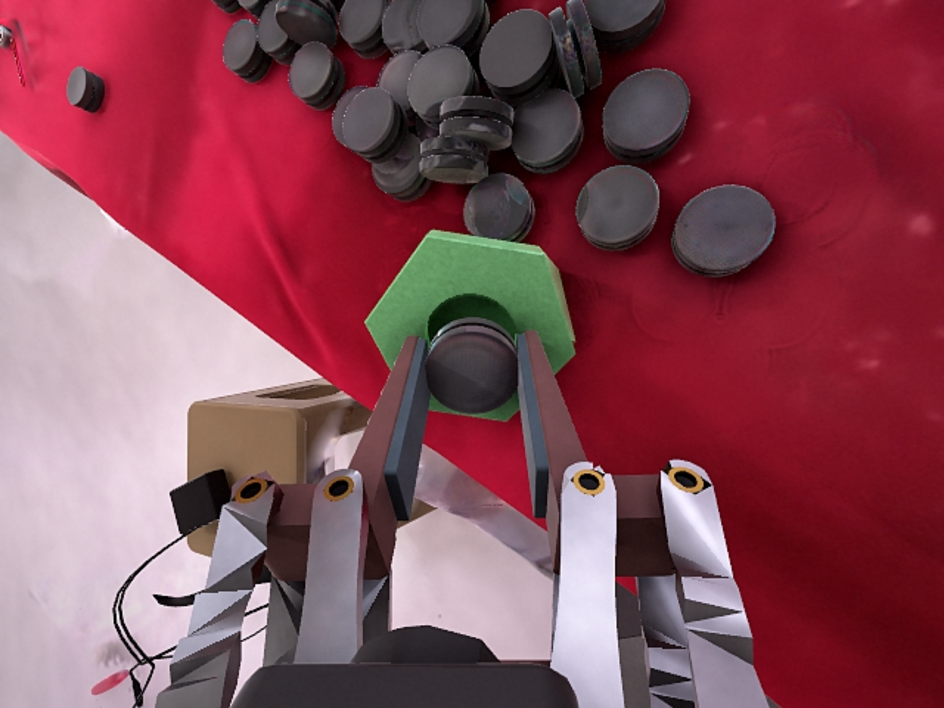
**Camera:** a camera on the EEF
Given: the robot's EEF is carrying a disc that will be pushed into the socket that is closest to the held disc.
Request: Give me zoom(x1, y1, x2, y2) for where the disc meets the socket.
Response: zoom(380, 260, 550, 430)
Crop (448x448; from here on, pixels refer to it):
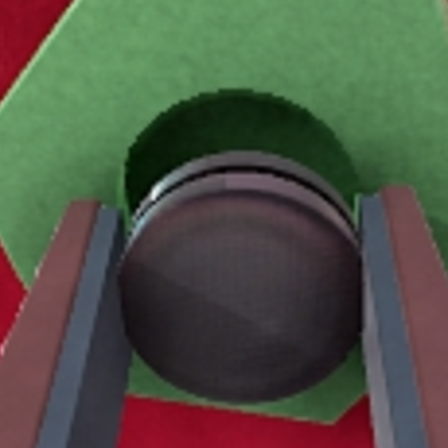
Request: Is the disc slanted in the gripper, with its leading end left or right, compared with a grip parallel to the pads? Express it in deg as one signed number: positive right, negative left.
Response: 0
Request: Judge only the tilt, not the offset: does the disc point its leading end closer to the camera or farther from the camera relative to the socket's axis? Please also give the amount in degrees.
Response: 2° closer
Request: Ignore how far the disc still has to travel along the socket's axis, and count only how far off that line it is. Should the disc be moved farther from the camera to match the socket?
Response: No
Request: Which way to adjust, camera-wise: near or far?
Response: Near.
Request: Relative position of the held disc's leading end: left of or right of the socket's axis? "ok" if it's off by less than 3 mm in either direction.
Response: ok
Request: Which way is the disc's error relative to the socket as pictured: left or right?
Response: Right
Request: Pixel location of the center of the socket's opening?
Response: (237, 207)
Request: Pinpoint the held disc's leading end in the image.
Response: (244, 258)
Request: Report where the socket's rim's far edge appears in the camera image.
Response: (226, 312)
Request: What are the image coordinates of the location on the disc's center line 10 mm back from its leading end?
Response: (242, 292)
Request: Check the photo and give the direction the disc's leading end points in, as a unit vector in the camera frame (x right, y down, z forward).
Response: [0.03, -0.45, 0.89]
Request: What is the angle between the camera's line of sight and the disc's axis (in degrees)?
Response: 27
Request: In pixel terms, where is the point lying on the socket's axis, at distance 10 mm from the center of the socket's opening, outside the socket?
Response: (234, 235)
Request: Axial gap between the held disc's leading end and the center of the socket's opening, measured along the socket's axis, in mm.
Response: 7 mm
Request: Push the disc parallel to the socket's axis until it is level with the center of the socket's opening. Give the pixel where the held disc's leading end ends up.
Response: (246, 238)
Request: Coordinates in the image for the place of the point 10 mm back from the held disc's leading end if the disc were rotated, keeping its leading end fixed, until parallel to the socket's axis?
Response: (241, 290)
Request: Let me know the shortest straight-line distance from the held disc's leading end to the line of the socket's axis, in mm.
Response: 5
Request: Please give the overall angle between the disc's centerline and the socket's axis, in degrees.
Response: 2
